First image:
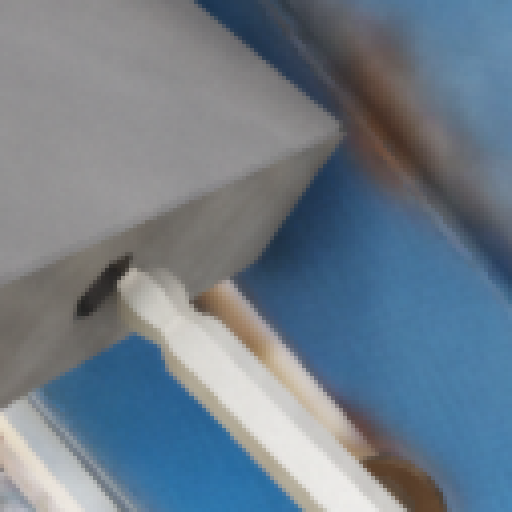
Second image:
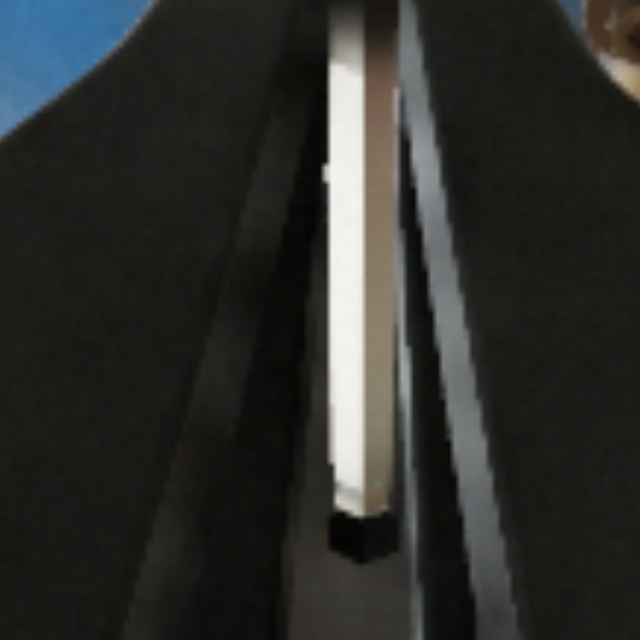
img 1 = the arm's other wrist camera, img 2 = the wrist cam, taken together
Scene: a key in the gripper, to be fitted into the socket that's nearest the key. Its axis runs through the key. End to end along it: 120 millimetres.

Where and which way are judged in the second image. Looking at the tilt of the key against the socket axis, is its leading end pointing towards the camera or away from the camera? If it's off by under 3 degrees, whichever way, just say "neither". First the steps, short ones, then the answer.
Leading end at x=363, y=500
50 mm back along its center line: x=363, y=201
If it were straight, that would be at x=368, y=125
The difference has a component of 70.8 px towards the camera
At about 9.55 px/mm, that's 70.8 / 9.55 = 7.4 mm
Its tail end leans asin(7.4 / 50) = 9° that way, so its leading end points away from the camera
Answer: Away

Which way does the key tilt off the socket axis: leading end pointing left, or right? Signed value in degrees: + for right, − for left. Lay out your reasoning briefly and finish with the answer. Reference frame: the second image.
Leading end at x=363, y=500
50 mm back along its center line: x=363, y=201
If it were straight, that would be at x=368, y=125
The difference has a component of 3.5 px left
At about 14.01 px/mm, that's 3.5 / 14.01 = 0.2 mm
Its tail end leans asin(0.2 / 50) = 0° that way
Answer: 0

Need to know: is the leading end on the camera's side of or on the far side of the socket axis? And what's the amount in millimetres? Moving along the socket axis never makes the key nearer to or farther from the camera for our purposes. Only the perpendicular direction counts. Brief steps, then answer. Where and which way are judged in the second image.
The second image: leading end at x=363, y=500, socket at x=362, y=533
The first image: leading end at x=130, y=279, socket at x=102, y=288
Let g be the gap along the axis, d the offset away from the second image's camera, and s the offset to the right in the second image
s ≈ 0.0 mm
In the second image it looks 3.2 mm out along the axis: 0.55 g + 0.84 d = 3.2
In the first image it looks 1.2 mm out along the axis: 0.97 g + 0.2 d + 0.14 s = 1.2
Solving: g = 0.5 mm, d = 3.5 mm
Answer: 3.5 mm to the far side
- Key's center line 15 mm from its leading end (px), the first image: x=257, y=410
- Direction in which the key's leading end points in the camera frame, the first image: [-0.68, -0.70, 0.21]
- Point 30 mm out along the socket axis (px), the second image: x=365, y=333
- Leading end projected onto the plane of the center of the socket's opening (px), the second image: x=363, y=503
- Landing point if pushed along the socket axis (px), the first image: x=124, y=275
